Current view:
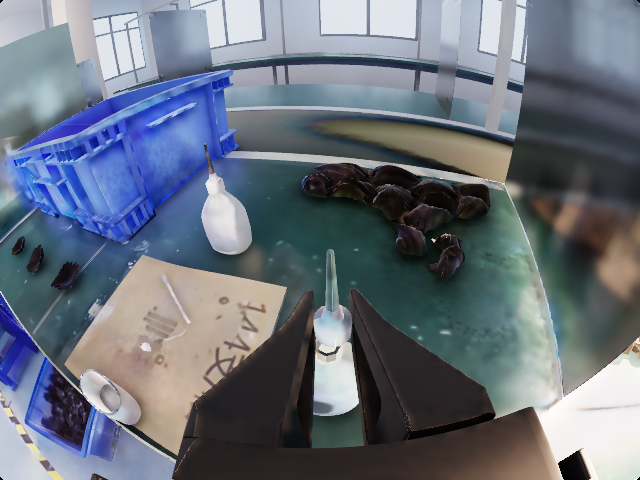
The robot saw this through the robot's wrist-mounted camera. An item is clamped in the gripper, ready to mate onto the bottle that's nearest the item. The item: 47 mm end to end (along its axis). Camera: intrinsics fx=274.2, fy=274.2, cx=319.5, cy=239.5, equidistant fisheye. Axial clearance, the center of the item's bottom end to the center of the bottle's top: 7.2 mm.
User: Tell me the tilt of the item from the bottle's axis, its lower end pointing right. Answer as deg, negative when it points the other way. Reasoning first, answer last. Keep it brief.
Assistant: Lower end at (333, 331)
30 mm back along its center line: (331, 286)
If it were straight, that would be at (333, 289)
The difference has a component of 2.2 px left
At about 2.88 px/mm, that's 2.2 / 2.88 = 0.8 mm
Its top leans asin(0.8 / 30) = 2° that way, so its lower end points right
=> 2
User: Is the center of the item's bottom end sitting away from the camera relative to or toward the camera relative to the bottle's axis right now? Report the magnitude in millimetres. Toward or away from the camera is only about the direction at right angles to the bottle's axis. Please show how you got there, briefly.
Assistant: Lower end at (333, 331), bottle at (327, 343)
Gap along the axis ≈ 7.2 mm
Pushed straight on, it lands at (332, 338)
Its miss has a component of 5.0 px away from the camera
Scale that way ≈ 1.93 px/mm
Offset = 5.0 / 1.93 = 2.6 mm
=> away, 2.6 mm
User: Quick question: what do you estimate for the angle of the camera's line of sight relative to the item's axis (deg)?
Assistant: 31°
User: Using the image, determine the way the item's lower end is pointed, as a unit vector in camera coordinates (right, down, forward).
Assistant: [0.05, 0.77, 0.64]
